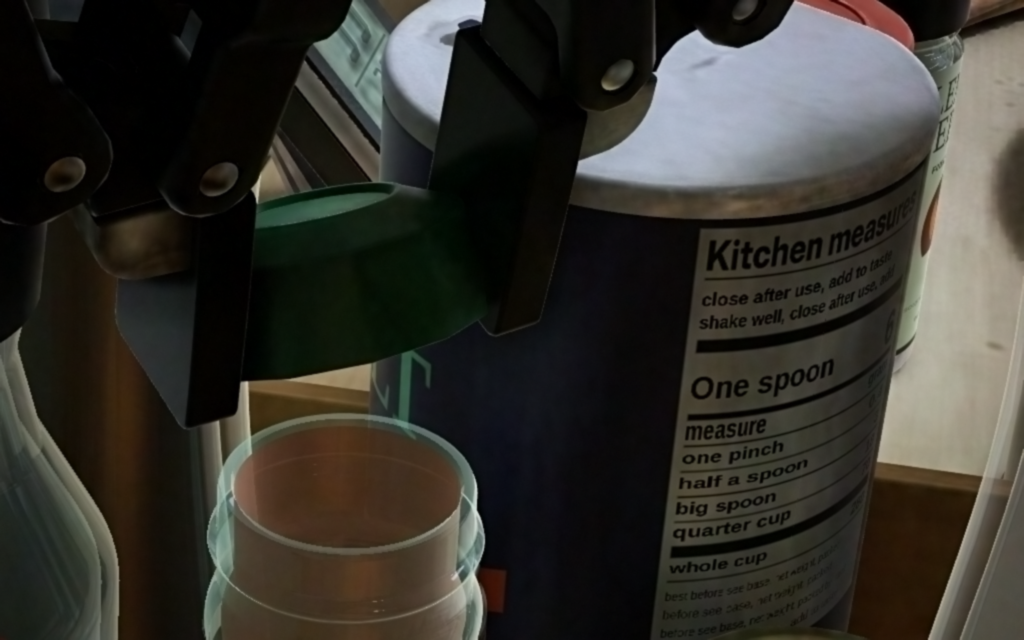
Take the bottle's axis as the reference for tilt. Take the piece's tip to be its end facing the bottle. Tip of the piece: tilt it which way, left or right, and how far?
13° to the left

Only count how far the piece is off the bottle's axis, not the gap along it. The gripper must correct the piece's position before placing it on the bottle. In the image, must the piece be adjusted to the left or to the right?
To the right

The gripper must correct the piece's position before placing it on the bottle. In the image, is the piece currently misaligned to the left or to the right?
To the left

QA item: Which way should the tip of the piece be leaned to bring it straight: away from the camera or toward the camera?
The tip should be leaned 17° away from the camera.

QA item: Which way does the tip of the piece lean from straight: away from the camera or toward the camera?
The tip leans 17° toward the camera.

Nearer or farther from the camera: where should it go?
nearer

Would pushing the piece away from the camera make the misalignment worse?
Yes

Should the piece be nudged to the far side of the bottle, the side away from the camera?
No
